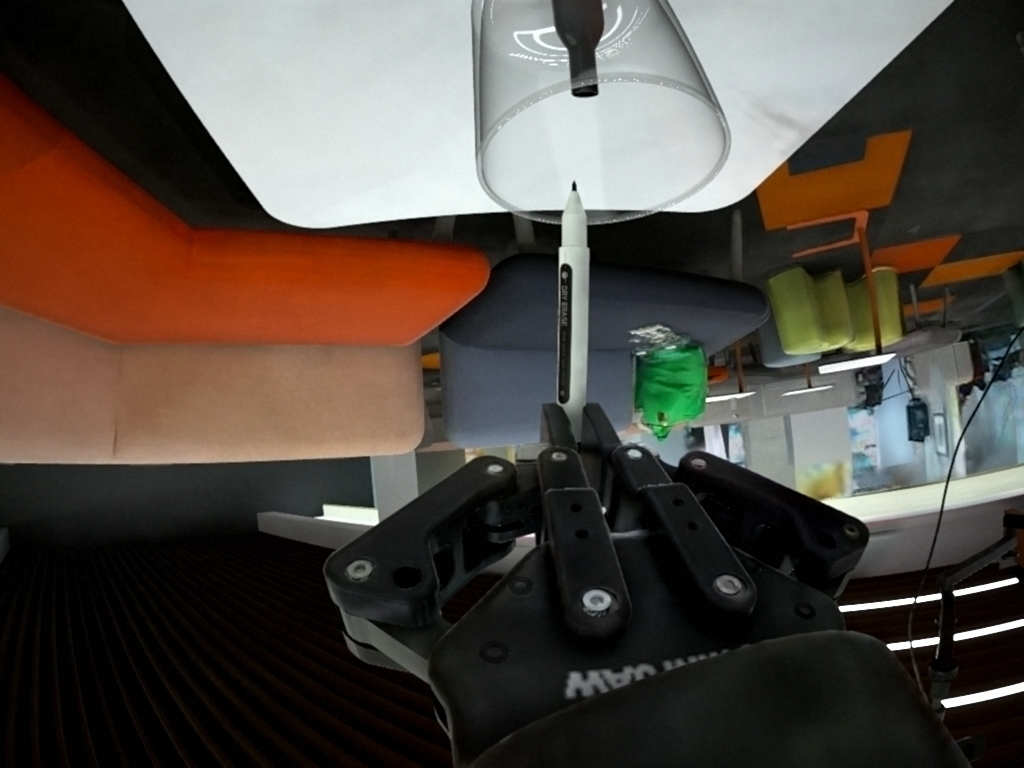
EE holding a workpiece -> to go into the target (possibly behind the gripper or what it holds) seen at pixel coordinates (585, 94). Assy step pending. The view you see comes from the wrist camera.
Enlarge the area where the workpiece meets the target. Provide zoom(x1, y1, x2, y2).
zoom(450, 20, 700, 270)
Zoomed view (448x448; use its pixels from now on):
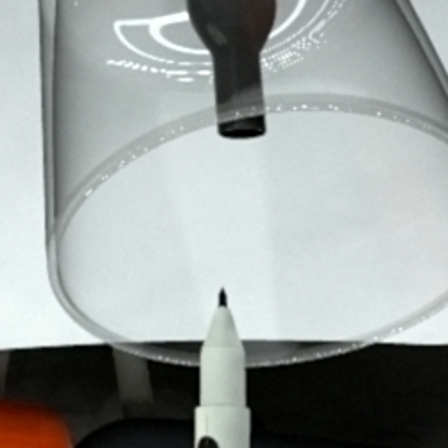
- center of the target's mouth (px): (242, 133)
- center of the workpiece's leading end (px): (222, 285)
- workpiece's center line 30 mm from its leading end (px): (222, 429)
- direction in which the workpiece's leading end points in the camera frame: [0.01, -0.99, -0.15]
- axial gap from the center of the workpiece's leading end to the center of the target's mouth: 33.8 mm
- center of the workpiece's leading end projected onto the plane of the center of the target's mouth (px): (210, 127)
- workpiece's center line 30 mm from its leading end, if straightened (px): (230, 429)
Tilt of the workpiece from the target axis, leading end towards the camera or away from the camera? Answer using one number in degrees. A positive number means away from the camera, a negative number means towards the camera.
12.4
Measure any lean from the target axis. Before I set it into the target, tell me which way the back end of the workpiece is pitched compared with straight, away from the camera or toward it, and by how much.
Toward the camera by 12.4°
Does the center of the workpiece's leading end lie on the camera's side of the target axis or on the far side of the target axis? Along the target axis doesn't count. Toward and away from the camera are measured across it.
camera's side
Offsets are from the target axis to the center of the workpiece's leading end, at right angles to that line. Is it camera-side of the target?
Yes.
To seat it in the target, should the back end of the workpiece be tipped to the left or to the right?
right
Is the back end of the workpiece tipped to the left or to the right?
left
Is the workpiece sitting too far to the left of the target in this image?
Yes
